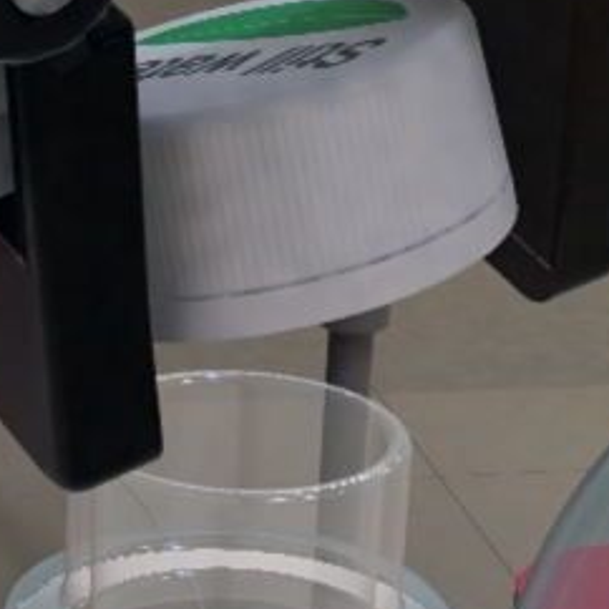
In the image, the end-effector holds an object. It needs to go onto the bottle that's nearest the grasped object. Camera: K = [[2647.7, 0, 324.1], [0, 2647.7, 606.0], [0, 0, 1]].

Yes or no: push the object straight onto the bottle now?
No. Swing the object's top 15.1° right, pivoting on its lower end. Shift the object 3.2 mm left and 1.3 mm closer to the camera. Then push it straight on.
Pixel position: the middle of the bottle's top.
(240, 428)
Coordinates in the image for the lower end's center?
(292, 255)
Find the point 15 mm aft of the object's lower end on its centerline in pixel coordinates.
(247, 52)
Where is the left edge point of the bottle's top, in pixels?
(65, 419)
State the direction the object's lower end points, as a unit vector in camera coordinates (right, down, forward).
[0.21, 0.88, 0.42]
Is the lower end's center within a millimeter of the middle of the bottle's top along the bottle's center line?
no
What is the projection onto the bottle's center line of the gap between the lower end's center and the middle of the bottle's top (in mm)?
13.0 mm
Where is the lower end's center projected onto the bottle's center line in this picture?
(247, 258)
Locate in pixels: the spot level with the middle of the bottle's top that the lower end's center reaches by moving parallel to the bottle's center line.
(283, 424)
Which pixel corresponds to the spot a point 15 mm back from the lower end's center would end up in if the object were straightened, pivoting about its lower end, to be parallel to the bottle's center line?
(304, 48)
